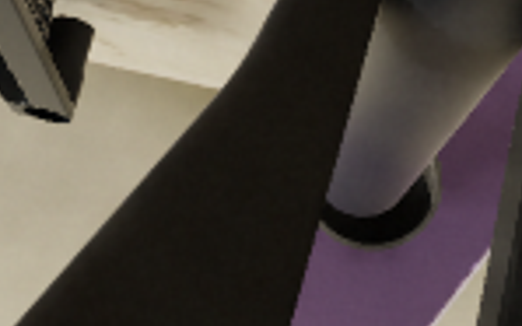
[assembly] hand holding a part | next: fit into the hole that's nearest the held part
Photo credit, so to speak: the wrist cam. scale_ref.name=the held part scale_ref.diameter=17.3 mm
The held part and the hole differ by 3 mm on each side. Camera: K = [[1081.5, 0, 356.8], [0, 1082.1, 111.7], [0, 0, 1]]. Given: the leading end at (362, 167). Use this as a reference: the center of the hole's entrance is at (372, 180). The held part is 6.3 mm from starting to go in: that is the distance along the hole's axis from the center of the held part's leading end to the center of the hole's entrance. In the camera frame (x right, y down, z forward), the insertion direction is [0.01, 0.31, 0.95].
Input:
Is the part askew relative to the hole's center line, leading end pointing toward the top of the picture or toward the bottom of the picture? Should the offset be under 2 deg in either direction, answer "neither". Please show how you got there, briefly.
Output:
Leading end at (362, 167)
50 mm back along its center line: (404, 88)
If it were straight, that would be at (360, 68)
The difference has a component of 19.2 px toward the bottom of the picture
At about 7.15 px/mm, that's 19.2 / 7.15 = 2.7 mm
Its tail end leans asin(2.7 / 50) = 3° that way, so its leading end points toward the top of the picture
Answer: Up
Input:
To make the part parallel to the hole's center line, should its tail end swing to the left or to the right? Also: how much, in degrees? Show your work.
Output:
Leading end at (362, 167)
50 mm back along its center line: (404, 88)
If it were straight, that would be at (360, 68)
The difference has a component of 44.0 px to the right
At about 7.6 px/mm, that's 44.0 / 7.6 = 5.8 mm
Its tail end leans asin(5.8 / 50) = 7° that way, so its leading end points to the left
Answer: Left, 7 deg
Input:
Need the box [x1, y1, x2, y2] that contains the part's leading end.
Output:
[313, 119, 410, 216]
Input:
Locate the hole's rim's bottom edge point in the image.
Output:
(372, 244)
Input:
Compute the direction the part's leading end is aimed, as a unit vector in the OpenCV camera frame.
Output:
[-0.11, 0.26, 0.96]
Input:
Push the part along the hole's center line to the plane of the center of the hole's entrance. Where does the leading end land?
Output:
(362, 176)
